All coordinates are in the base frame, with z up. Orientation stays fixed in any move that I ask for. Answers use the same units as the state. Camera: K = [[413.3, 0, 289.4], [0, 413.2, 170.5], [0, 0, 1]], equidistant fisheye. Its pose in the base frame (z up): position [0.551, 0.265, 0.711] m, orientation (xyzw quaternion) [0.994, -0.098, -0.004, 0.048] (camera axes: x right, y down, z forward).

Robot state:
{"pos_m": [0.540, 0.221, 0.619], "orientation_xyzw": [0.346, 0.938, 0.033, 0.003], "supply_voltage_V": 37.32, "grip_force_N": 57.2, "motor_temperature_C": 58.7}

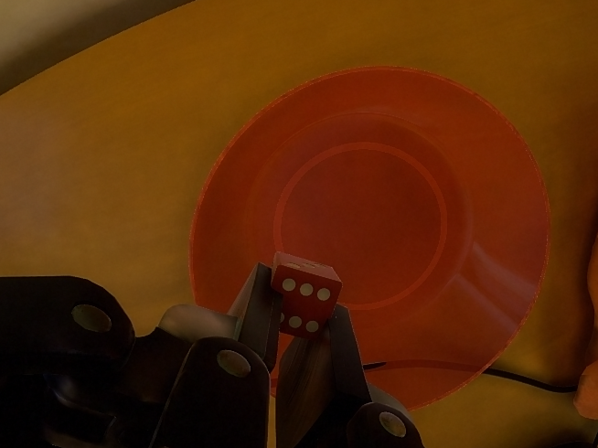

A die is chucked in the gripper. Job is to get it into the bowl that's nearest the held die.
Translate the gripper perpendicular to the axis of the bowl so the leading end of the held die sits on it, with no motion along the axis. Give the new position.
[0.567, 0.213, 0.619]
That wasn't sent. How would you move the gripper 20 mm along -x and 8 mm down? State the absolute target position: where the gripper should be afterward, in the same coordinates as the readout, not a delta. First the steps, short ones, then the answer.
Now at [0.540, 0.221, 0.619]
Move by [-0.020, 0.000, -0.008]
x: 0.540 - 0.020 = 0.520
y: 0.221 + 0.000 = 0.221
z: 0.619 - 0.008 = 0.611
Final answer: [0.520, 0.221, 0.611]
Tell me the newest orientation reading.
[0.346, 0.938, 0.033, 0.003]
